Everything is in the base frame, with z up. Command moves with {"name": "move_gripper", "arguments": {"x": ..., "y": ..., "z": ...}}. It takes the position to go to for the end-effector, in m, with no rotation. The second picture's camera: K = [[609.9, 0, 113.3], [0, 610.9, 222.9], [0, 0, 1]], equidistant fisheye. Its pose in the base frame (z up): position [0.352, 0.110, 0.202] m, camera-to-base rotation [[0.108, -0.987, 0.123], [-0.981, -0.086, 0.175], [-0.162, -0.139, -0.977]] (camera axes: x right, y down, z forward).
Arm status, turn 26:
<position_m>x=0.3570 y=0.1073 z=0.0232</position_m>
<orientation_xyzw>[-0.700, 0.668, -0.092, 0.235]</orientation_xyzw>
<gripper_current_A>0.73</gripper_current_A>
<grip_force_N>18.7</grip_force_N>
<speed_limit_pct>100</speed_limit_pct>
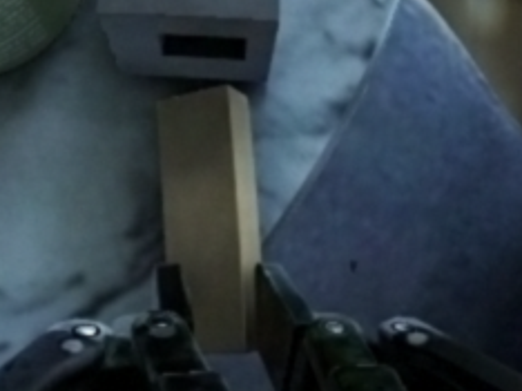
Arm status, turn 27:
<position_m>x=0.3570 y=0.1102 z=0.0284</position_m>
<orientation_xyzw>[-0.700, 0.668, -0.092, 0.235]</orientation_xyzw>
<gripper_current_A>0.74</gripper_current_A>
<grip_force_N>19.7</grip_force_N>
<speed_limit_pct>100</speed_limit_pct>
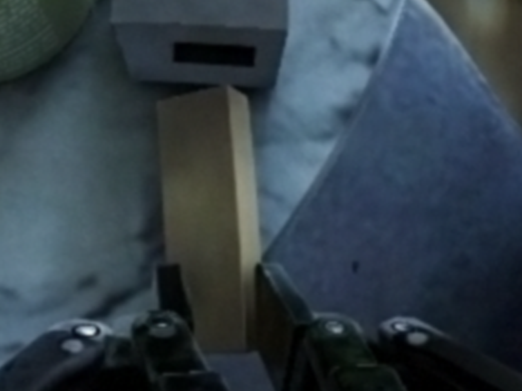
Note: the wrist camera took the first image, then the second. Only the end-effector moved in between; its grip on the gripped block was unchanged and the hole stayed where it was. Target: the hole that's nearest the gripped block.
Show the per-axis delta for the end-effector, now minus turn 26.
x=0.0000 y=0.0029 z=0.0052
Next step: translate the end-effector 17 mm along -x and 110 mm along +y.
{"name": "move_gripper", "arguments": {"x": 0.3400, "y": 0.2202, "z": 0.0284}}
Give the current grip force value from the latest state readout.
19.7 N
